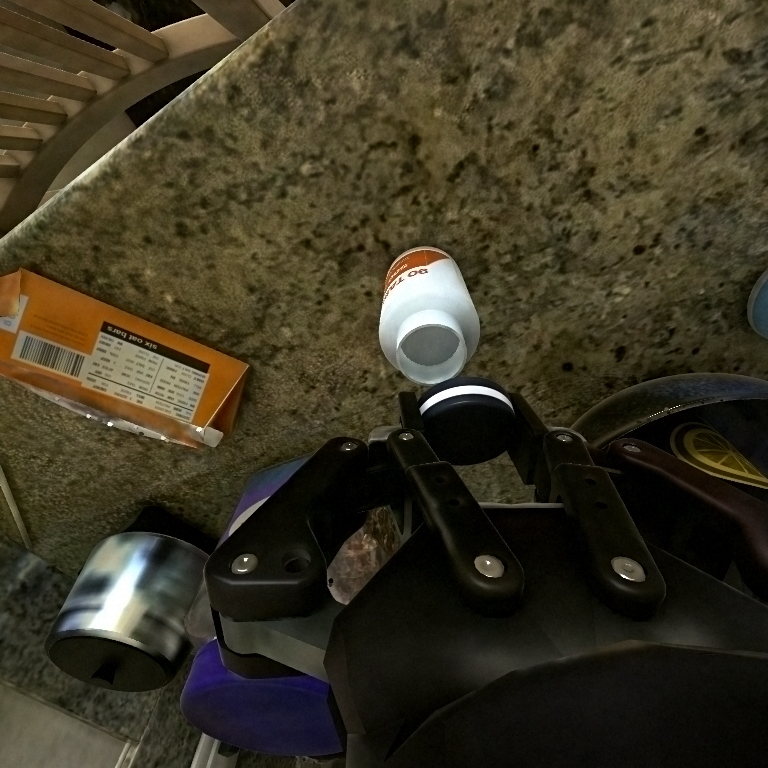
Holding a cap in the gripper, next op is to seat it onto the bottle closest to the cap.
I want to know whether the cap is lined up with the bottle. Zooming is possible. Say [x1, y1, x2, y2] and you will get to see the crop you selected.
[380, 280, 570, 470]
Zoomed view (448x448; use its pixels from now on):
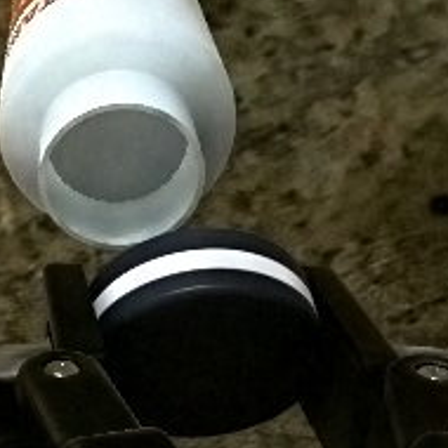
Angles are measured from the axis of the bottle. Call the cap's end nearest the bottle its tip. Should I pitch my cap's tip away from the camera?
Yes.
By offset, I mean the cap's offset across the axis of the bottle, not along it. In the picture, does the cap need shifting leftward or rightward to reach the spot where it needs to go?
It needs shifting leftward.
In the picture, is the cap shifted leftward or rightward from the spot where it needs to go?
It's shifted rightward.
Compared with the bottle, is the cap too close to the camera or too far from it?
Too far
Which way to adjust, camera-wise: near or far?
Near.
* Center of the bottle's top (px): (121, 179)
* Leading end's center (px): (193, 308)
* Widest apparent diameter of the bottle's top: 165 px
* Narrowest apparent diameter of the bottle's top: 143 px
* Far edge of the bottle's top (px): (133, 248)
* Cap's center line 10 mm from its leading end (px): (201, 351)
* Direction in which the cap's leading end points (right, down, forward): [0.00, -0.69, 0.72]
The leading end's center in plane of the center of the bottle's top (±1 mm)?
No
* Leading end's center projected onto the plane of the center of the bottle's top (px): (179, 240)
